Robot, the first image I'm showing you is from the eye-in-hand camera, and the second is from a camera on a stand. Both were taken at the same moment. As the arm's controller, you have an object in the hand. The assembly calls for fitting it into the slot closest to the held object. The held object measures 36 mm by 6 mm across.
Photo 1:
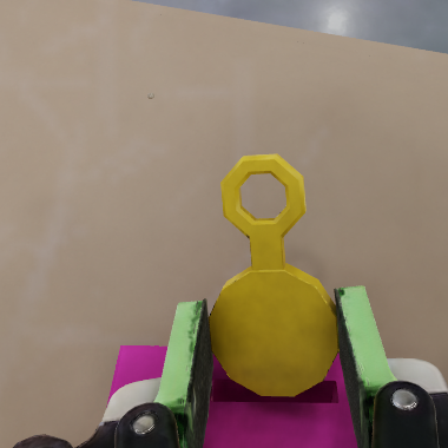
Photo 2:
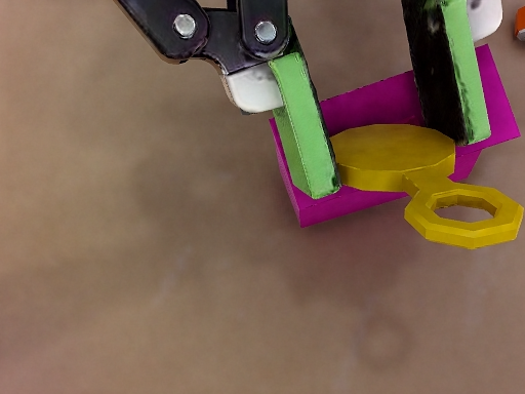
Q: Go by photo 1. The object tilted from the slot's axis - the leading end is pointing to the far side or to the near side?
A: near side

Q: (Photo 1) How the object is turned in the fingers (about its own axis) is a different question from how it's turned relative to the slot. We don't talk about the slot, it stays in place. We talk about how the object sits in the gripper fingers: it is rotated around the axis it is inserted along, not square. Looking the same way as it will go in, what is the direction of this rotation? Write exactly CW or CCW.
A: CW

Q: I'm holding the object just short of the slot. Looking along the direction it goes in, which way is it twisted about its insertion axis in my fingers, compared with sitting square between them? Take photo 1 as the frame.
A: Clockwise

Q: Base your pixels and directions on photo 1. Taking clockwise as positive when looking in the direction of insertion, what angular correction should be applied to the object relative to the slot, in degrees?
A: -10.7°

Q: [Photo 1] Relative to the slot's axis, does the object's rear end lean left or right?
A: left

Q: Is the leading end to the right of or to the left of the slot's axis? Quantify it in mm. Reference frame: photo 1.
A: right, 1.1 mm

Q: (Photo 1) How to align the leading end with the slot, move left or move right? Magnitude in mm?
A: left, 1.1 mm

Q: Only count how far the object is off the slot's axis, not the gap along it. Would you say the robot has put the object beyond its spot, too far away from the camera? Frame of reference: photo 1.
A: No

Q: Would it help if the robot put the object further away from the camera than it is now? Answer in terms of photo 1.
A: Yes
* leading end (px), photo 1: (279, 390)
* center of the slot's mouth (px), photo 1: (275, 390)
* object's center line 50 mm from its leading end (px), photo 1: (265, 217)
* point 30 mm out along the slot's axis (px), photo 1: (283, 327)
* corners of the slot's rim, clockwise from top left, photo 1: (212, 378), (336, 380), (339, 403), (211, 401)
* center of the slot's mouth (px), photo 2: (365, 143)
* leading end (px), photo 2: (362, 135)
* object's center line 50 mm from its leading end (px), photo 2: (448, 201)
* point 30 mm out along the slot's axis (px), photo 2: (380, 128)
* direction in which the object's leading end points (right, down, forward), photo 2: [-0.23, -0.41, 0.88]
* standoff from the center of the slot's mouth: 4.1 mm
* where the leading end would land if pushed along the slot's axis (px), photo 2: (360, 137)
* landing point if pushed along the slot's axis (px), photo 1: (278, 398)

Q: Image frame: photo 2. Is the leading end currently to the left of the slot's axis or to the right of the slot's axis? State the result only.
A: left

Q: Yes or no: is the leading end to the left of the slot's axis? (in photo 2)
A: yes
